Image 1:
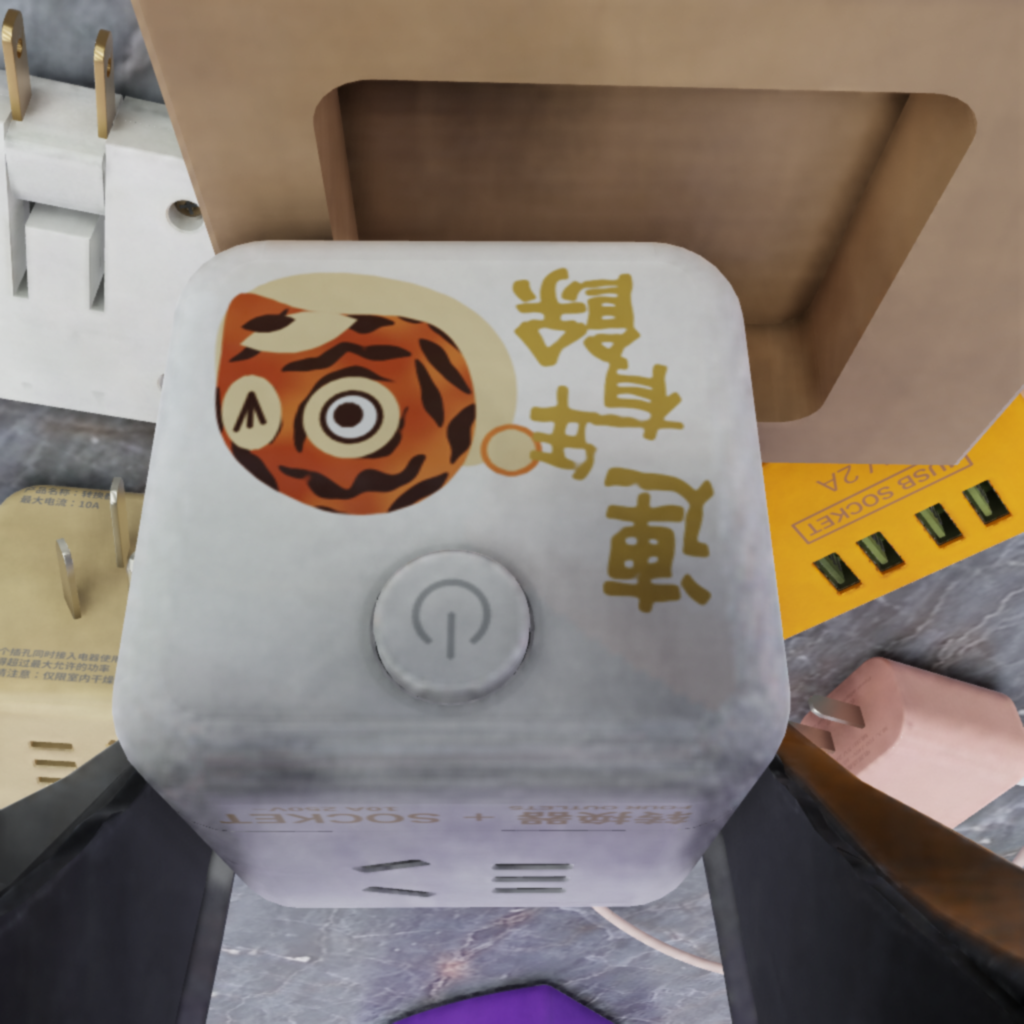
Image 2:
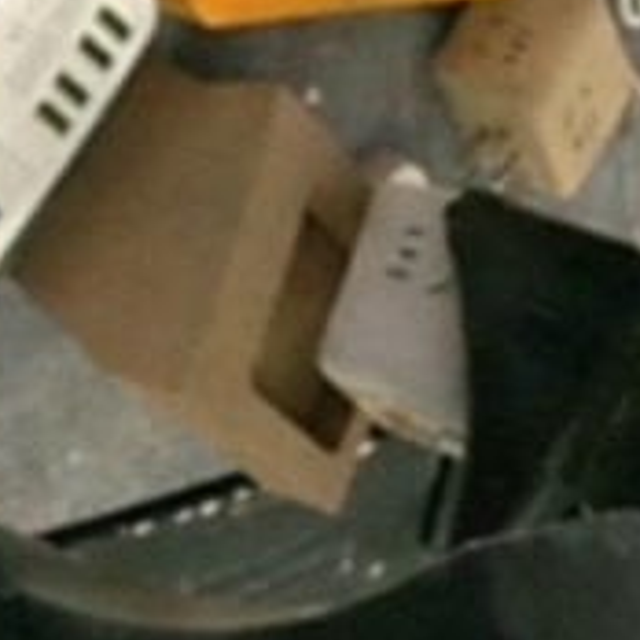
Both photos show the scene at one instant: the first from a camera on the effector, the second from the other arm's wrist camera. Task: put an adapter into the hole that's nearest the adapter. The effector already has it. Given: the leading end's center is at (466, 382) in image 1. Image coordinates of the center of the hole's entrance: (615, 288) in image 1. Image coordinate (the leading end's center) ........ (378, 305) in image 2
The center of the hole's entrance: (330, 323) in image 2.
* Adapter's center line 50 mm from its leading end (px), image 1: (460, 787)
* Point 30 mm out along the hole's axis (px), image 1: (625, 532)
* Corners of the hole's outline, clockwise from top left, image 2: (314, 173), (400, 271), (336, 461), (244, 385)
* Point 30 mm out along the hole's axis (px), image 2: (412, 340)
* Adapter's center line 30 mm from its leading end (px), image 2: (456, 327)
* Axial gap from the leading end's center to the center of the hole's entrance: 4 mm
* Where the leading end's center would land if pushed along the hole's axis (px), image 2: (367, 303)
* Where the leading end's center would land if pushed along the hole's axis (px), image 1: (466, 352)
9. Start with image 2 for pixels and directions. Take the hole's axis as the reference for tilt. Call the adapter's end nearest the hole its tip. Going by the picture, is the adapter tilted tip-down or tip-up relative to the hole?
tip-up
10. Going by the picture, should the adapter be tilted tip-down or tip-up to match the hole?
tip-down
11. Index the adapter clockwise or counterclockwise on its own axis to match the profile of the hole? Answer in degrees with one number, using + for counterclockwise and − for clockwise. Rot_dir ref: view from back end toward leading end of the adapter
-1
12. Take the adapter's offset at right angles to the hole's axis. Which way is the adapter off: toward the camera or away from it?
Away from the camera, 21 mm.
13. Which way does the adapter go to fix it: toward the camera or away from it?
Toward the camera, 21 mm.
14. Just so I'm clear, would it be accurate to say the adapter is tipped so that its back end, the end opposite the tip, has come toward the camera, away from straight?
Yes
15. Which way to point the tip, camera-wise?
Toward the camera.
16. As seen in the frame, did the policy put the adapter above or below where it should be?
Above
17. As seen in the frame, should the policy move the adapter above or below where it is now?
Below
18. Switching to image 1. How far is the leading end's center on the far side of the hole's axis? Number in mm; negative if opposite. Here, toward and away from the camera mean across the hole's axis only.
13
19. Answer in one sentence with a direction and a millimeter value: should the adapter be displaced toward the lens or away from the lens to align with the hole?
It should be displaced 13 mm toward the lens.
